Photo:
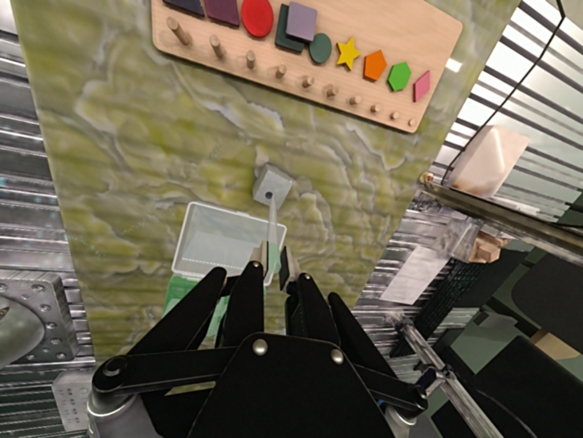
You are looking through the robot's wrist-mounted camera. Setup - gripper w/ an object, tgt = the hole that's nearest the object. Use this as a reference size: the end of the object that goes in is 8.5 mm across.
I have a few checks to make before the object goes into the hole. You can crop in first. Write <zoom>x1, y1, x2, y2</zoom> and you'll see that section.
<zoom>230, 150, 330, 250</zoom>
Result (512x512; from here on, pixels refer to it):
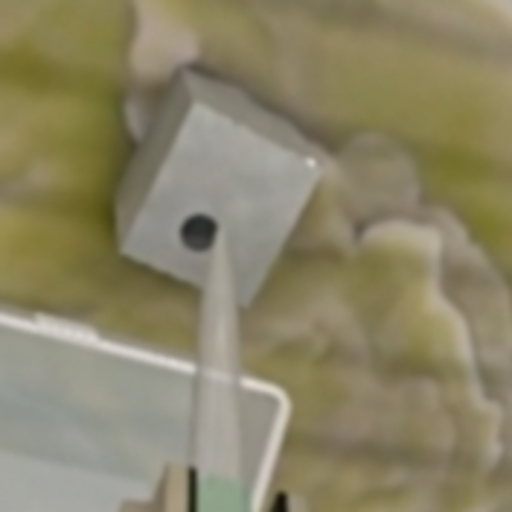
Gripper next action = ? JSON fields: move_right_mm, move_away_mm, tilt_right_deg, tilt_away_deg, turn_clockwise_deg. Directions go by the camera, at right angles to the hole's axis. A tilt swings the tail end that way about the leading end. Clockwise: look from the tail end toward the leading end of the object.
{"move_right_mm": -6.1, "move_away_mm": -0.4, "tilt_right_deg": 8, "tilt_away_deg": -1, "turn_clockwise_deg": 0}
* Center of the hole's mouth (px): x=199, y=233
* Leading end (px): x=220, y=229
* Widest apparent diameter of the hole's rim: 40 px
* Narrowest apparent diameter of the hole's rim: 38 px
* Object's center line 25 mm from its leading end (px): x=219, y=265
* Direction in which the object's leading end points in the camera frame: [-0.08, -0.50, 0.86]
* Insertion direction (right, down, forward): [-0.20, -0.44, 0.88]
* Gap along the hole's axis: 1.3 mm
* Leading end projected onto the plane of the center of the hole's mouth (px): x=219, y=228
